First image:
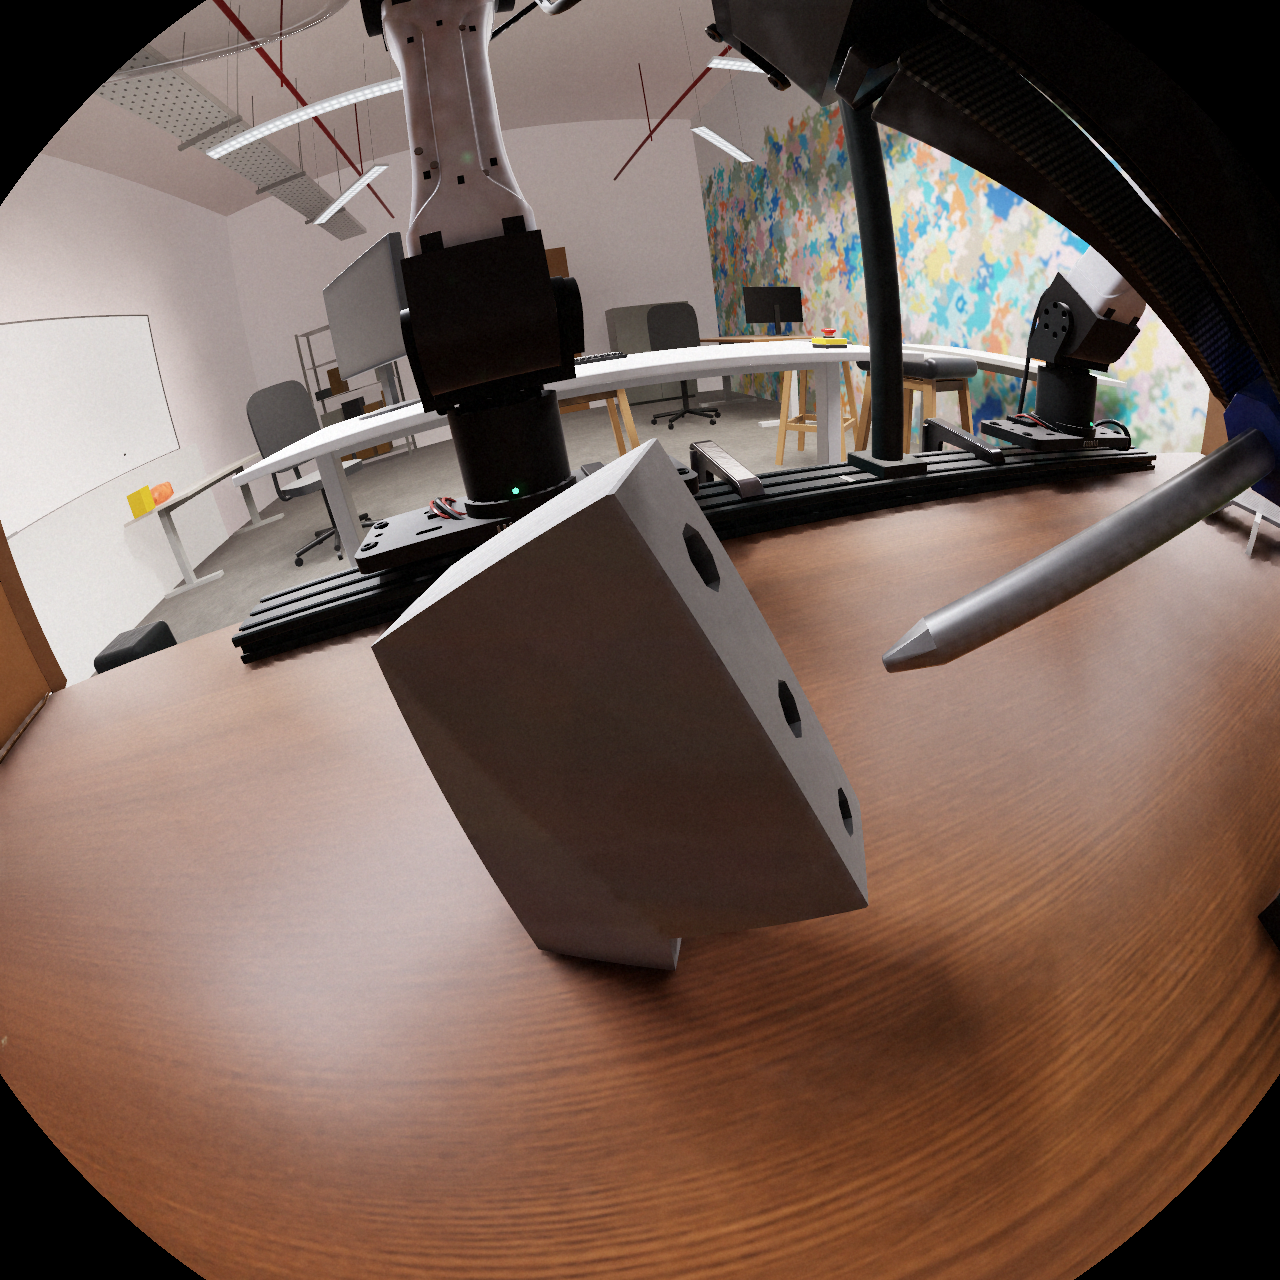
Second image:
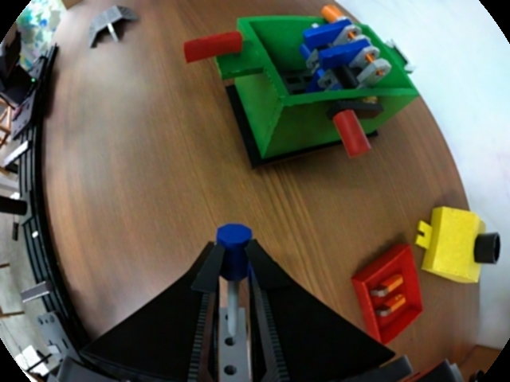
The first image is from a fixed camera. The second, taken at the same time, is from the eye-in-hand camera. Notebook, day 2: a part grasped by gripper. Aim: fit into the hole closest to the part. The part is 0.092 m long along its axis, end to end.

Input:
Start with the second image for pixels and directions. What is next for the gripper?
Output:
Swing the part's back end 5.9° further from the camera, pivoting on its leading end. Move the part 2 mm to the left and 4 mm further from the camera. Then guide it straight in.
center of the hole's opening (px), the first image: (790, 708)
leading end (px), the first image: (884, 665)
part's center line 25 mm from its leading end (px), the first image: (1046, 582)
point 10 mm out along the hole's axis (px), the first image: (853, 686)
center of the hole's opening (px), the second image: (230, 341)
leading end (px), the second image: (233, 334)
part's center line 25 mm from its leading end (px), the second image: (233, 317)
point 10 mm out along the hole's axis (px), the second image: (230, 335)
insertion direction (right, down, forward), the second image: [-0.06, 0.97, 0.25]
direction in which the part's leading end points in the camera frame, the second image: [-0.07, 0.94, 0.35]
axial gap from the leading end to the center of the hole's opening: 15 mm
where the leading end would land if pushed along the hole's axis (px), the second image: (233, 345)
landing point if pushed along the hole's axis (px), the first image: (781, 702)
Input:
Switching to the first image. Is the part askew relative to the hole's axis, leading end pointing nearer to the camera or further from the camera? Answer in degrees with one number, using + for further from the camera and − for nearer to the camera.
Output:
+3.8
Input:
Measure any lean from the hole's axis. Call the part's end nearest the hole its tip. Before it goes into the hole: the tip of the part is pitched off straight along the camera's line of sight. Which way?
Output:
Away from the lens
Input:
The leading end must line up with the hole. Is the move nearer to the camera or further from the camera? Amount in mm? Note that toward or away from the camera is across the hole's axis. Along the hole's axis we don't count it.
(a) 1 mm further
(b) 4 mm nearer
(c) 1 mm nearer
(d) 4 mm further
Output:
d
